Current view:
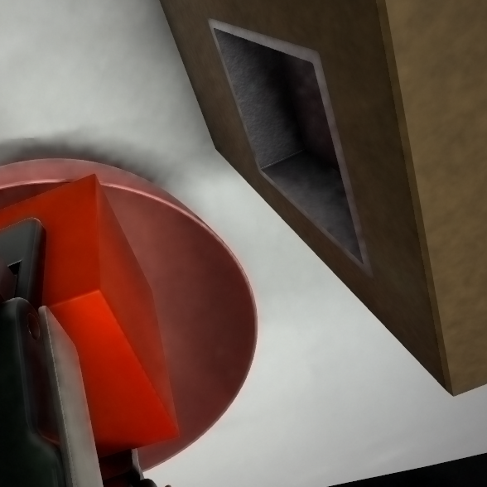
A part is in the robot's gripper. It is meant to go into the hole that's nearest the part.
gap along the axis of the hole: 56.0 mm
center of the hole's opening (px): [279, 131]
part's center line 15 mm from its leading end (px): [86, 306]
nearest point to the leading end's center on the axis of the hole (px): [97, 214]
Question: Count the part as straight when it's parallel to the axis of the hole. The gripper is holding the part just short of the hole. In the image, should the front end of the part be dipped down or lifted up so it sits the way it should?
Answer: up
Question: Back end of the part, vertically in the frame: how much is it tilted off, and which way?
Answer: 4°, up
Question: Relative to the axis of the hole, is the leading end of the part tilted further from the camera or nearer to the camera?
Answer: nearer
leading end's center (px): [133, 290]
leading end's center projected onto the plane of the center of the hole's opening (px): [315, 211]
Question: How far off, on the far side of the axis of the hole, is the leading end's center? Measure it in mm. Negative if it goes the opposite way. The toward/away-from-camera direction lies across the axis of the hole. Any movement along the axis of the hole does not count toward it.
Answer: 6.8
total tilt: 6°
